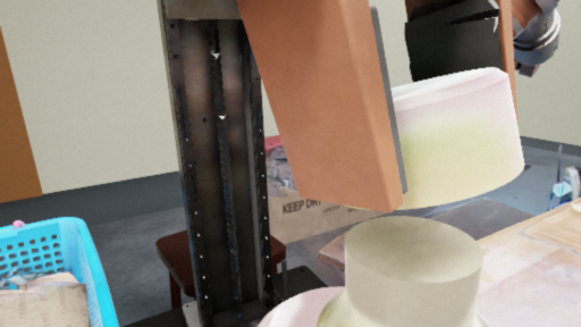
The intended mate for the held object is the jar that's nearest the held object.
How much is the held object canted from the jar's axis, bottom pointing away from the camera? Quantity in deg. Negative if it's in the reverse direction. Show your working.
If it were straight, the held object would be seen about 72° from end-on
It's seen about 73° from end-on
Its top leans 73 - 72 = 1° away from the camera, so its bottom points toward the camera
Answer: -1
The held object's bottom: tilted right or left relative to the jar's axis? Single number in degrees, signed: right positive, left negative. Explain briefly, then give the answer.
Bottom at (417, 174)
20 mm back along its center line: (402, 102)
If it were straight, that would be at (422, 99)
The difference has a component of 20.7 px left
At about 4.11 px/mm, that's 20.7 / 4.11 = 5.0 mm
Its top leans asin(5.0 / 20) = 14° that way, so its bottom points right
Answer: 14
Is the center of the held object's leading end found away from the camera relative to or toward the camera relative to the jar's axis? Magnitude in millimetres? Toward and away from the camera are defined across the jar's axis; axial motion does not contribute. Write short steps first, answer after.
Bottom at (417, 174), jar at (410, 243)
Gap along the axis ≈ 22.0 mm
Pushed straight on, it lands at (412, 246)
Its miss has a component of 3.0 px toward the camera
Scale that way ≈ 1.69 px/mm
Offset = 3.0 / 1.69 = 1.8 mm
Answer: Toward, 1.8 mm
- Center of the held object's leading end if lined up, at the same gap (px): (415, 172)
